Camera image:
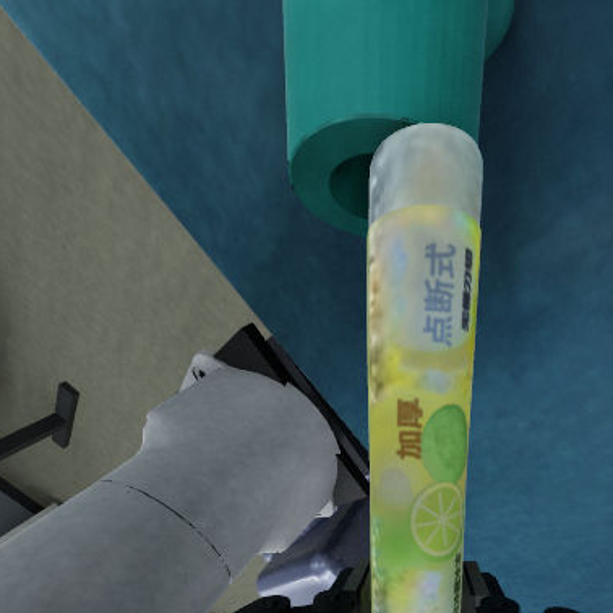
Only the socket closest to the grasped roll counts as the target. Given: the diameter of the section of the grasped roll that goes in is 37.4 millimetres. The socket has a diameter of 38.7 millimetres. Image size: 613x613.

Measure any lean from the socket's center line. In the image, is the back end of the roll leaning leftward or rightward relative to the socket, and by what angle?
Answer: Rightward, 2°
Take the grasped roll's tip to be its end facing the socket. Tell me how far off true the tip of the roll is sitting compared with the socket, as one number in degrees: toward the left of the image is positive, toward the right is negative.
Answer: 2°
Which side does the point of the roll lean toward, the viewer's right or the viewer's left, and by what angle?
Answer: The viewer's left, 2°
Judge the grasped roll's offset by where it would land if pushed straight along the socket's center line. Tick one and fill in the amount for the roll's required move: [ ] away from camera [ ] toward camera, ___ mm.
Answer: Away from camera, 18 mm
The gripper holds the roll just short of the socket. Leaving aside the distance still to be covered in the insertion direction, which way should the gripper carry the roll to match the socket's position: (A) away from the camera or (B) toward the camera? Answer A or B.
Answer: A
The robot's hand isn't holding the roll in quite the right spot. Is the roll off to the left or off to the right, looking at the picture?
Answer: It's off to the right.
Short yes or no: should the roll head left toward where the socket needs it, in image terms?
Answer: Yes
